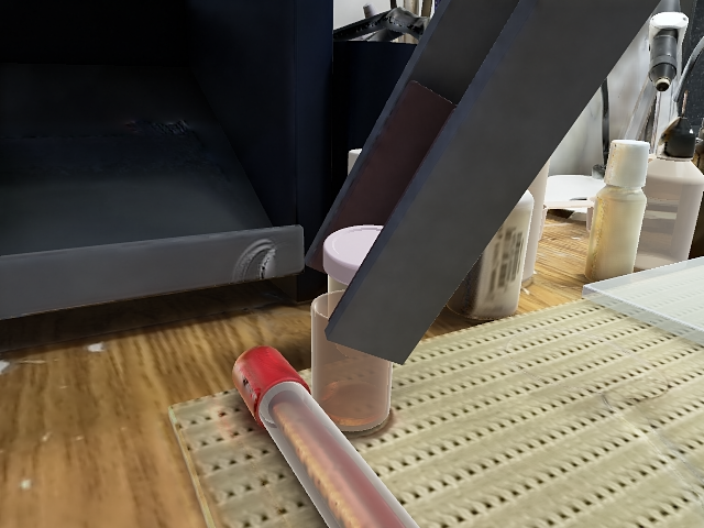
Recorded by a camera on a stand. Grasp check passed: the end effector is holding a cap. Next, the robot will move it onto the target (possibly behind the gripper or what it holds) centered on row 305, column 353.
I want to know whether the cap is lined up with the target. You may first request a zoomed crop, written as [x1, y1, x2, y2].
[300, 160, 480, 340]
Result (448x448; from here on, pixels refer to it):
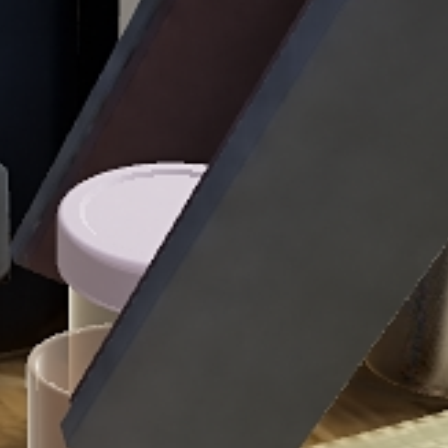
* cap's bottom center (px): (176, 261)

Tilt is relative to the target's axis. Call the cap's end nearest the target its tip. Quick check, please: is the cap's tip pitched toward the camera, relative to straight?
No

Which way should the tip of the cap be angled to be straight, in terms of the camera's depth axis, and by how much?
Toward the camera, 9.5°
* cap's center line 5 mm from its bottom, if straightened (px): (178, 213)
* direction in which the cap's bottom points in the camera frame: [-0.01, 0.88, 0.48]
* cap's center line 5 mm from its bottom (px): (177, 216)

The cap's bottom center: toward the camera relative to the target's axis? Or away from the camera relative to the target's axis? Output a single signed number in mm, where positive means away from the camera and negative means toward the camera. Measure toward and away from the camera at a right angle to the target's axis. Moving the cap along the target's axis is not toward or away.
+0.9
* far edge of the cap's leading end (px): (176, 209)
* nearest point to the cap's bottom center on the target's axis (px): (135, 263)

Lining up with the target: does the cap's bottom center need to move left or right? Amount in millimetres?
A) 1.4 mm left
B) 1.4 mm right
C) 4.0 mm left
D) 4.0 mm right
C

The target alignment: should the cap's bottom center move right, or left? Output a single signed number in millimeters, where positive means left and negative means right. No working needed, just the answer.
+4.0
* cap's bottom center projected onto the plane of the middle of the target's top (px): (173, 359)
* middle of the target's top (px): (133, 361)
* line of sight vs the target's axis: 66.9°
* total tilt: 9.5°
